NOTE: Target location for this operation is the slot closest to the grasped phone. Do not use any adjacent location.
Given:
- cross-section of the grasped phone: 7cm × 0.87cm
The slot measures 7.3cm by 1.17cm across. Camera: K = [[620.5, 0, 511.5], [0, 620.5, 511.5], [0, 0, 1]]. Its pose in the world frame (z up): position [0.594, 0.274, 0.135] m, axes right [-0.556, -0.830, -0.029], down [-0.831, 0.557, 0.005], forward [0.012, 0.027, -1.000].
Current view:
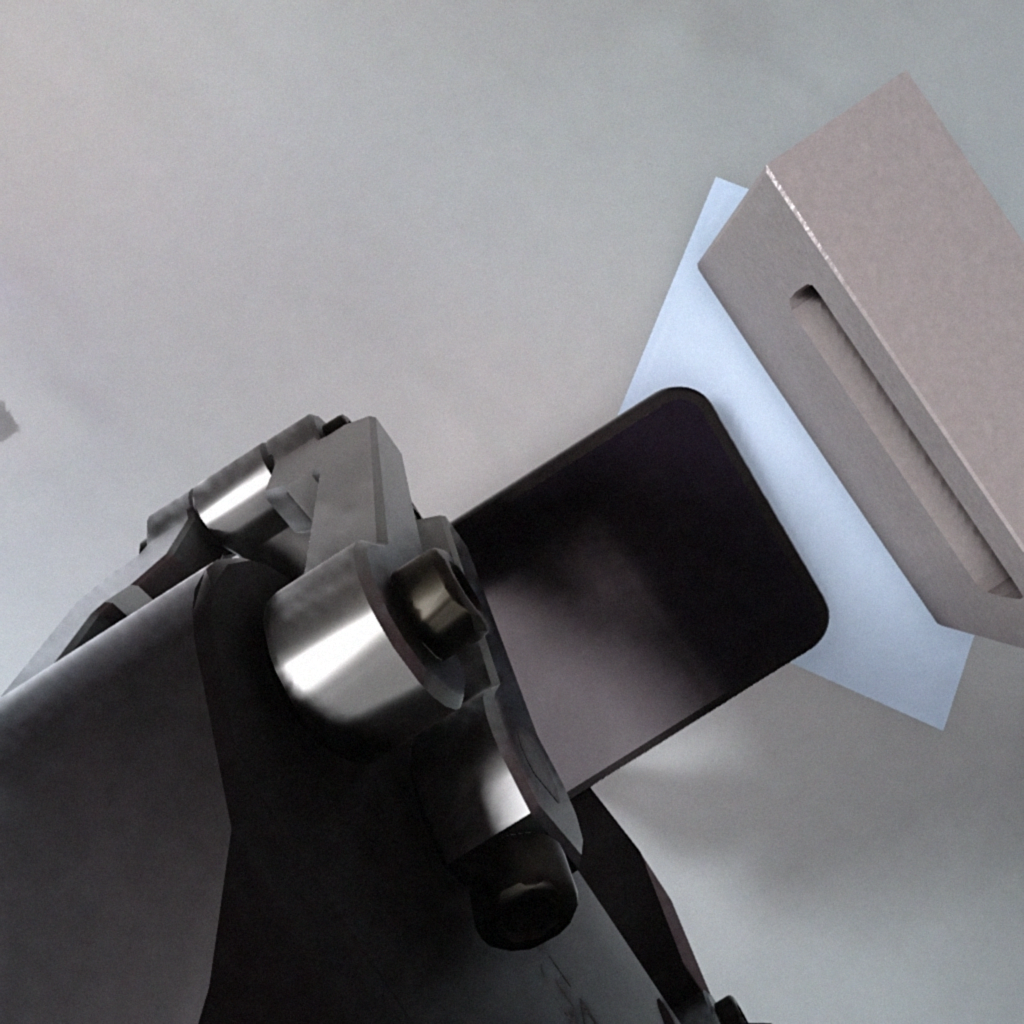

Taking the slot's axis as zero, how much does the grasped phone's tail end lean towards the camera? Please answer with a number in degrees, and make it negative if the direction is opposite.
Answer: 1.2
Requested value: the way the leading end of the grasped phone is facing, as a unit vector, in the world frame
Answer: [-0.03, -1.00, -0.01]
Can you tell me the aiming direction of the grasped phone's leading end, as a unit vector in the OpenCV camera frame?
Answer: [0.85, -0.53, -0.01]
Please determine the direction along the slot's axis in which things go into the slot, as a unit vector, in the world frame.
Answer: [0.00, -1.00, 0.00]
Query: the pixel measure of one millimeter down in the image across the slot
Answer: 5.3
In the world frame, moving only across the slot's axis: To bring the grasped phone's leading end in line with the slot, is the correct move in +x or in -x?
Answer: -x
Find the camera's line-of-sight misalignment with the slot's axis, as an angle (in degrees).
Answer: 62.1°
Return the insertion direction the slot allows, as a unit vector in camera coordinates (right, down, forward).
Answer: [0.83, -0.56, -0.03]
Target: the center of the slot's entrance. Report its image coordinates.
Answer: (900, 443)
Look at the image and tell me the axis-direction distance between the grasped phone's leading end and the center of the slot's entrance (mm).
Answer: 21.8 mm
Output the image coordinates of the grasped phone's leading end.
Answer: (765, 501)
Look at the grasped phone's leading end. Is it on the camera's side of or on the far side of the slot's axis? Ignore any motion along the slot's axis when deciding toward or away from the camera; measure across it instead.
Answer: far side
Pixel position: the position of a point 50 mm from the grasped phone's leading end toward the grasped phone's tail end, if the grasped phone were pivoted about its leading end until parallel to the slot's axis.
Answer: (584, 621)
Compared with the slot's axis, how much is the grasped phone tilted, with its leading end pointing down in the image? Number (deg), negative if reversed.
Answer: 1.3
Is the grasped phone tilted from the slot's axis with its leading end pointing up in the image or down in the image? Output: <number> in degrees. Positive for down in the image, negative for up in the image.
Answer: 1.3
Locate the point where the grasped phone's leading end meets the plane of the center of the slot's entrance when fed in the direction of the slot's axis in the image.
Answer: (845, 448)
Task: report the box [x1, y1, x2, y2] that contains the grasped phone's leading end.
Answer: [692, 384, 838, 615]
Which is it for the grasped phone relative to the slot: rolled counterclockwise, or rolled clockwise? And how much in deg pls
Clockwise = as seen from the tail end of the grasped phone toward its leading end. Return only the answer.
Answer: clockwise, 6.4°
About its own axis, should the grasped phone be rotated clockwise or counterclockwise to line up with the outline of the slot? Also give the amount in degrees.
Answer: counterclockwise, 6.4°
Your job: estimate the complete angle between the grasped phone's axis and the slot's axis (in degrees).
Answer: 1.8°
